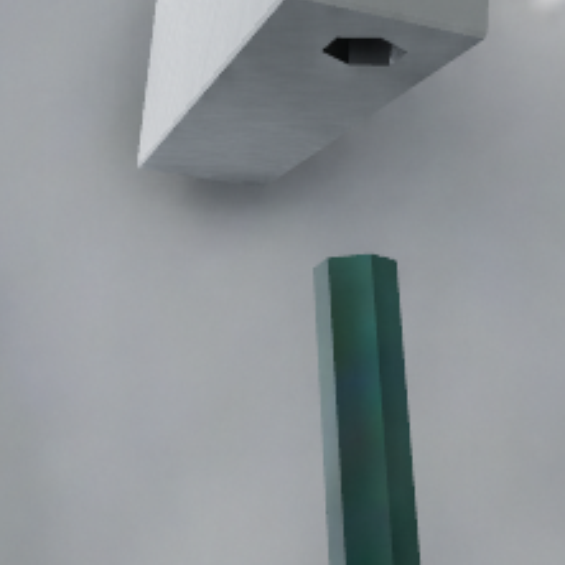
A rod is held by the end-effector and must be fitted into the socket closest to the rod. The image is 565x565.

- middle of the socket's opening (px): [364, 51]
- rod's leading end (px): [354, 264]
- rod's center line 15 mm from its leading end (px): [365, 425]
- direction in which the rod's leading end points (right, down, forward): [-0.06, -0.95, 0.31]
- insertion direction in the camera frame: [0.07, -0.97, 0.24]
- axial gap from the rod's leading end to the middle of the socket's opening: 21 mm
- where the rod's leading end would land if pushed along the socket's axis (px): [368, 53]
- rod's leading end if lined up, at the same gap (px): [350, 263]
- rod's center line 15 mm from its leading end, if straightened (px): [344, 426]
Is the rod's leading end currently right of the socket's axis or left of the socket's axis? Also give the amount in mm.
0 mm
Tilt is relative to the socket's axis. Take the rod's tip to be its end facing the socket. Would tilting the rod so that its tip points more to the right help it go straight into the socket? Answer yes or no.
yes
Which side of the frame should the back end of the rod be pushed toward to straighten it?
Left
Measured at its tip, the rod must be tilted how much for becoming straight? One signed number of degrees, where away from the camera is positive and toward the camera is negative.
-4.1°
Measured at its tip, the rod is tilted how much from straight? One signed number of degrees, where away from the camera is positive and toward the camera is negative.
+4.1°
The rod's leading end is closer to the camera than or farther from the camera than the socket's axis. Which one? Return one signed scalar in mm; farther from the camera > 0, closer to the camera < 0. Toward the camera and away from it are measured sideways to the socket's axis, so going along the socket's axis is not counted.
0
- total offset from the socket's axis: 1 mm
